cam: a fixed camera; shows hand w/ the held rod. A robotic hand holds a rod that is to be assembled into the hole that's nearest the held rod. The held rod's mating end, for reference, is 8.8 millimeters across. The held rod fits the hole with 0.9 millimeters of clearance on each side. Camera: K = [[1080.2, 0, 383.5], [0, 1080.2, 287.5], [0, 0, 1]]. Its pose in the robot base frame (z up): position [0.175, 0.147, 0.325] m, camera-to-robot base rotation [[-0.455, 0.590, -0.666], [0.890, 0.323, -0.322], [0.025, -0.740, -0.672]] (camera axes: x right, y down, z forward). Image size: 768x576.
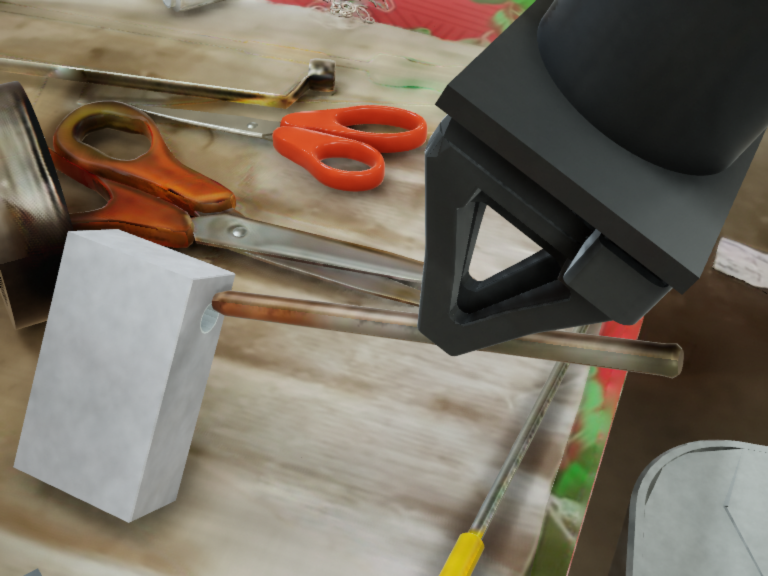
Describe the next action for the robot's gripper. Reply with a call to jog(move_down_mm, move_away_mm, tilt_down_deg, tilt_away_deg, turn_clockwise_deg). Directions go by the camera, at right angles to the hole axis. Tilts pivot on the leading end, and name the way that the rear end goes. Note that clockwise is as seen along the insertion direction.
jog(5.8, 5.2, 11, 10, 0)

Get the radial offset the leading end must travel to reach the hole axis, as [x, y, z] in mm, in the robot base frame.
[1.1, 0.0, -7.7]

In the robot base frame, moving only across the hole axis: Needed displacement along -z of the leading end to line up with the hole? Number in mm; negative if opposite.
7.7

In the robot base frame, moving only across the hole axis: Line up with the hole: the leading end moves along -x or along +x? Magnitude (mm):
+x, 1.1 mm

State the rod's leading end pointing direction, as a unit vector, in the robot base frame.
[0.04, -0.97, -0.25]
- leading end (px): (217, 302)
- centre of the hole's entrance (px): (209, 317)
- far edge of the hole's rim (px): (216, 319)
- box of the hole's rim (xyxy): [201, 302, 218, 332]
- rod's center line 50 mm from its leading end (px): (345, 318)
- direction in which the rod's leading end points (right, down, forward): [-0.89, -0.10, 0.45]
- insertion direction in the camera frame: [-0.89, -0.32, 0.32]
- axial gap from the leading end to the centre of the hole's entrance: 3.0 mm
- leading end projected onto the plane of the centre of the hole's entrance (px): (209, 299)
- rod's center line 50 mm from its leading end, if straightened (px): (347, 352)
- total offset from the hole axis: 7.8 mm
